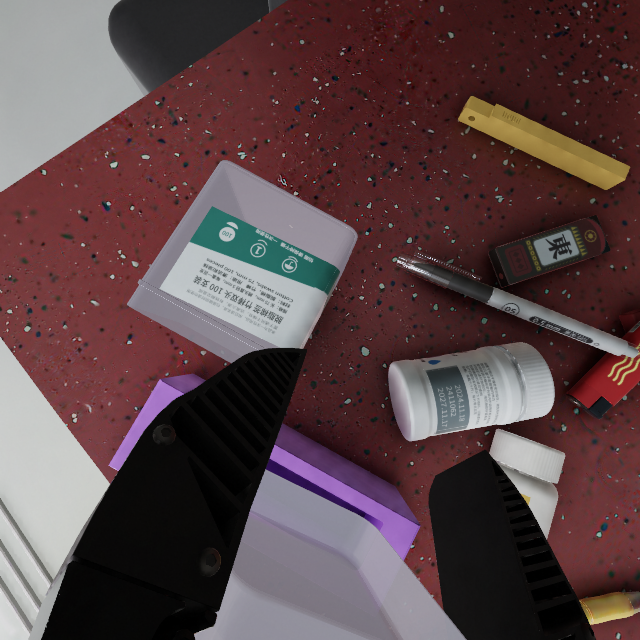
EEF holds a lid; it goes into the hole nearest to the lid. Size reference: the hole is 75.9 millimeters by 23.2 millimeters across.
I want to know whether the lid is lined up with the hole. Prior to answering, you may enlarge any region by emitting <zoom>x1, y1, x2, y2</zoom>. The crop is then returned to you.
<zoom>100, 260, 480, 640</zoom>
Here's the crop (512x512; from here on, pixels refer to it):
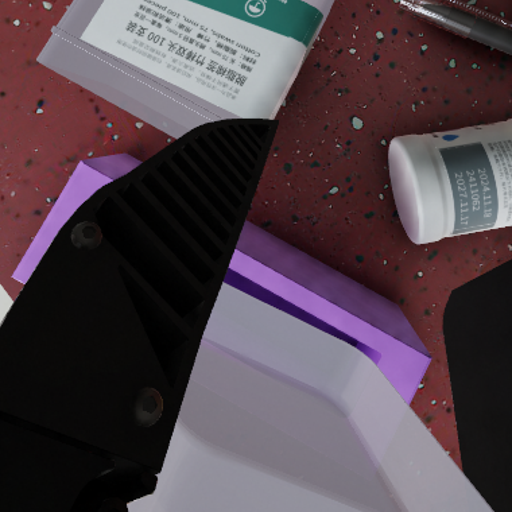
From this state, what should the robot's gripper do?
Swing the lid's rear end 14.4 degrees to the left and 2.5 degrees nearer to the camera, pivoting on its leading end. Move the lid 6 mm further from the camera. Then guide it straight in.
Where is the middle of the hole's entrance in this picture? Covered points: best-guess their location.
(261, 329)
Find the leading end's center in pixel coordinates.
(254, 332)
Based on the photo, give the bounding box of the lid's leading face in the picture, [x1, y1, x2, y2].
[138, 257, 357, 402]
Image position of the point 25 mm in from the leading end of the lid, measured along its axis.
(274, 382)
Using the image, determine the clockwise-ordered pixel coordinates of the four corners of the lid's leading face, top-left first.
(172, 257), (357, 347), (330, 402), (138, 315)
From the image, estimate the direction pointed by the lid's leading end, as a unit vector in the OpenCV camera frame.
[-0.27, 0.02, 0.96]
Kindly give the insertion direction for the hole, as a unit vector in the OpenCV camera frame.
[-0.03, 0.10, 0.99]
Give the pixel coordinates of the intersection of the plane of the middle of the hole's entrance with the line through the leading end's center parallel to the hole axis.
(257, 310)
